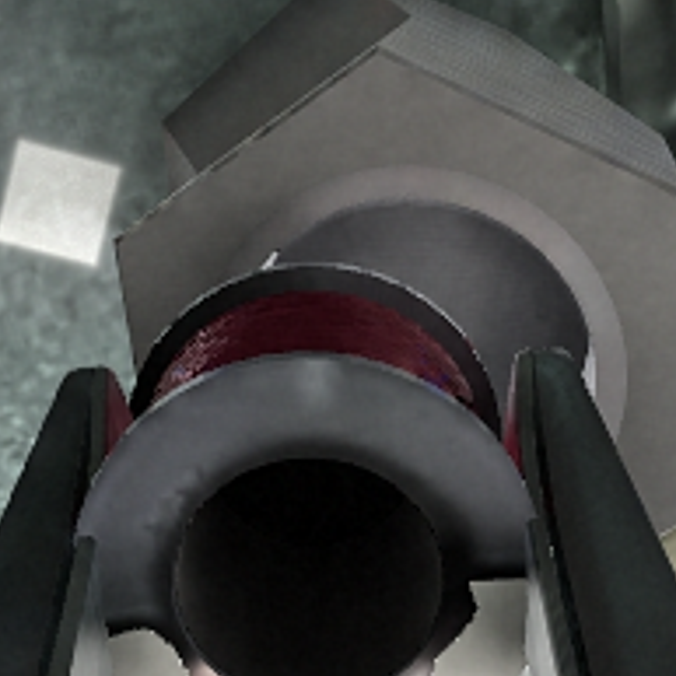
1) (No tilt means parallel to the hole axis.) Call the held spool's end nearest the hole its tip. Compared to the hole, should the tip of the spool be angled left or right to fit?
Right.
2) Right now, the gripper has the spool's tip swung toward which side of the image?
Left
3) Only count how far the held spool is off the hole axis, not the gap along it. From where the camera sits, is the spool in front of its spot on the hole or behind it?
behind
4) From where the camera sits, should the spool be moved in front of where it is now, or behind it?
in front
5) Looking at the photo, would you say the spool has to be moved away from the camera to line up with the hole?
No
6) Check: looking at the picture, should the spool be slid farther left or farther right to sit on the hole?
Farther right
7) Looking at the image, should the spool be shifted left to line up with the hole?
No
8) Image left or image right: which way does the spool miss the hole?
Image left
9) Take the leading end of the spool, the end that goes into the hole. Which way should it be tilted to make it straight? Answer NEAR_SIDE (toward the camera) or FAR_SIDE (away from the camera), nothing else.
NEAR_SIDE
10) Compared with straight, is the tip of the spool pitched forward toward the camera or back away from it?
The tip is pitched back away from the camera.
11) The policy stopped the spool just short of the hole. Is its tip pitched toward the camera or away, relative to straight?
Its tip is pitched away from the camera.
